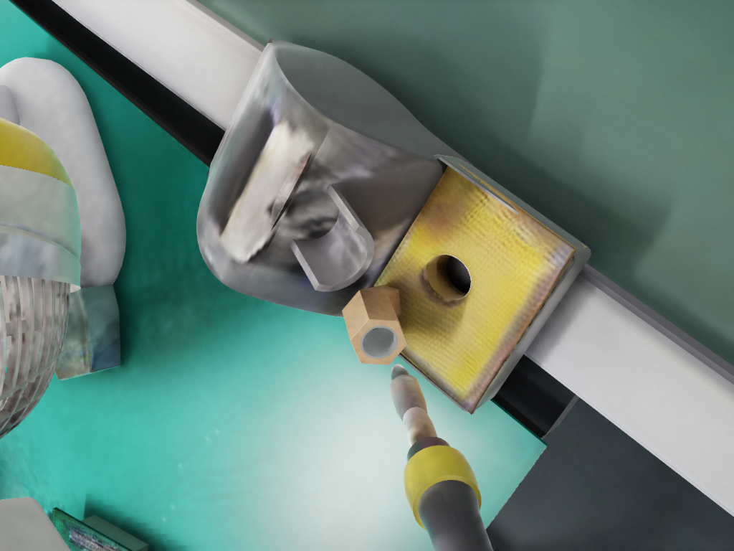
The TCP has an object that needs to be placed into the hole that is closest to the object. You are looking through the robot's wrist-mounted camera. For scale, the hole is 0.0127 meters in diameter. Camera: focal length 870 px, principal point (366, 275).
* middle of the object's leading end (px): (396, 366)
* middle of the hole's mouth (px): (379, 342)
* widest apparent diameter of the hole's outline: 34 px
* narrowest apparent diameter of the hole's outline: 29 px
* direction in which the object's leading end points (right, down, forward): [-0.13, -0.35, 0.93]
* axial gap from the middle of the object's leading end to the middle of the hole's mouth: 19.7 mm
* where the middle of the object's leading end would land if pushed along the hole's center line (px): (386, 339)
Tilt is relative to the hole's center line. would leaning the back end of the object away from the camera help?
yes
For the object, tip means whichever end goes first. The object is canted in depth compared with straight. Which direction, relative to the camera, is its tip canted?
Away from the camera
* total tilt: 5°
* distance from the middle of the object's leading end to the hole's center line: 3.1 mm
